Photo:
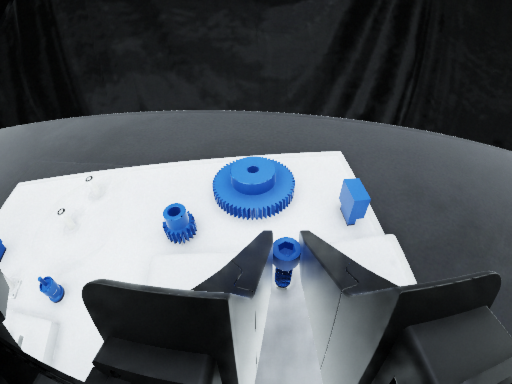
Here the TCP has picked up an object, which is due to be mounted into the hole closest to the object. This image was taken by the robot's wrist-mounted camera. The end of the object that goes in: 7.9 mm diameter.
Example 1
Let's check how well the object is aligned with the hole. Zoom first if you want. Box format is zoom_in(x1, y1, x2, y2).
zoom_in(250, 230, 350, 330)
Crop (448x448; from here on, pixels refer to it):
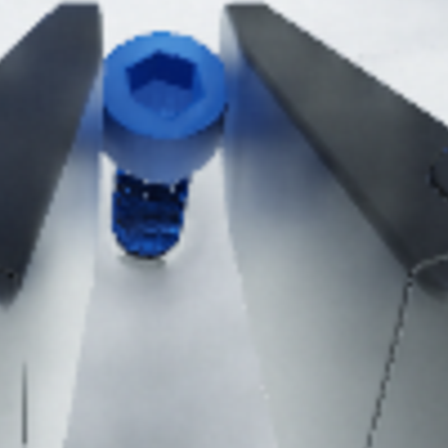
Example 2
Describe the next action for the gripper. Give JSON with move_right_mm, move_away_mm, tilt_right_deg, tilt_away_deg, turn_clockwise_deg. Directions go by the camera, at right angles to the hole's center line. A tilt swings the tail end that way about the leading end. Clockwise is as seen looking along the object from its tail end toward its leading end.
{"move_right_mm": 0.1, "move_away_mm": 2.1, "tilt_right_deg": 0, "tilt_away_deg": -1, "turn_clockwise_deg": 0}
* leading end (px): (145, 227)
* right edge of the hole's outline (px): (184, 238)
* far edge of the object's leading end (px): (149, 197)
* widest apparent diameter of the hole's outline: 77 px
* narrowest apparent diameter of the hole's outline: 68 px
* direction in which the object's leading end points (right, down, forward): [0.02, 0.75, 0.66]
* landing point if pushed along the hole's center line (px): (143, 250)
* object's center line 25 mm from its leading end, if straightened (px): (159, 104)
